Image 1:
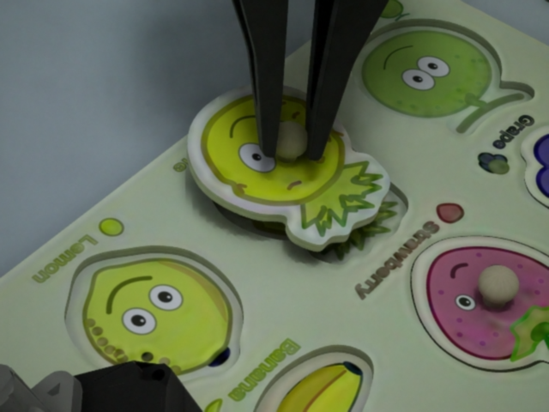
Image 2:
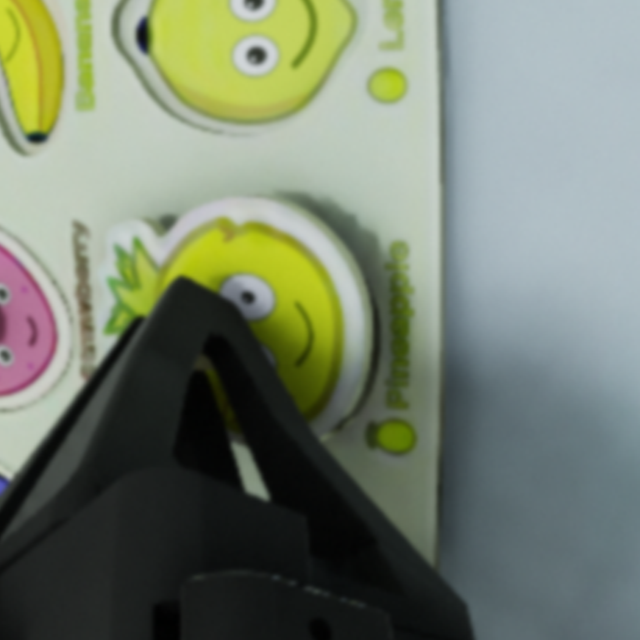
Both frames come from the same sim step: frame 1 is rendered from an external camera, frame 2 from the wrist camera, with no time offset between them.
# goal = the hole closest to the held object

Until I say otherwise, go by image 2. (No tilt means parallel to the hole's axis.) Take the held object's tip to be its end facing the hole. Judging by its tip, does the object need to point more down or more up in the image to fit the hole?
up
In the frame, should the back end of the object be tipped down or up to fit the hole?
down
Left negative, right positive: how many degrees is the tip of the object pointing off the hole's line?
8°
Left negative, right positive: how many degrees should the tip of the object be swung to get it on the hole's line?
-8°
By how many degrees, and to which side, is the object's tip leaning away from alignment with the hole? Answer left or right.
8 degrees, right
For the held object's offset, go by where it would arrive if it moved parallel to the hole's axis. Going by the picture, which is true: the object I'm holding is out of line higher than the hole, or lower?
higher
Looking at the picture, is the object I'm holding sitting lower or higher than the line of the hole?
higher
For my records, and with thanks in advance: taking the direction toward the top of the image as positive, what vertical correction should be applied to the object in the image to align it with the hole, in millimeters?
-6.5 mm
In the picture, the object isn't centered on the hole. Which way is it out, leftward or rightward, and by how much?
Rightward, 3.6 mm
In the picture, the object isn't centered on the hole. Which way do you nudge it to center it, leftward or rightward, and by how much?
Leftward, 3.6 mm
